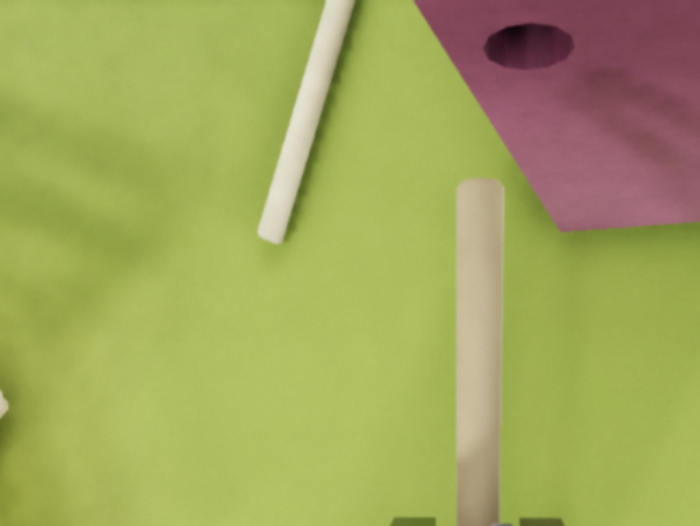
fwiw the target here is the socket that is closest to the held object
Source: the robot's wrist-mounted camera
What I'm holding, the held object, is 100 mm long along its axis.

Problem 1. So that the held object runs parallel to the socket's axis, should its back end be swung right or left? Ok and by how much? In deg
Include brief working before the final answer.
Leading end at (480, 181)
20 mm back along its center line: (478, 412)
If it were straight, that would be at (480, 413)
The difference has a component of 2.7 px left
At about 10.79 px/mm, that's 2.7 / 10.79 = 0.3 mm
Its back end leans asin(0.3 / 20) = 1° that way, so its leading end points right
Answer: right, 1 degree

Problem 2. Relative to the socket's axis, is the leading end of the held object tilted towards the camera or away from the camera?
towards

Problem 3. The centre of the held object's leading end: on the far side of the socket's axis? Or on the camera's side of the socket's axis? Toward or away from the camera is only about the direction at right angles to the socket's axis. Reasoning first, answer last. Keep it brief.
Leading end at (480, 181), socket at (528, 47)
Gap along the axis ≈ 11.9 mm
Pushed straight in, it lands at (480, 35)
Its miss has a component of 13.1 px towards the camera
Scale that way ≈ 5.92 px/mm
Offset = 13.1 / 5.92 = 2.2 mm
Answer: camera's side
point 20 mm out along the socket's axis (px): (527, 282)
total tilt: 7 degrees
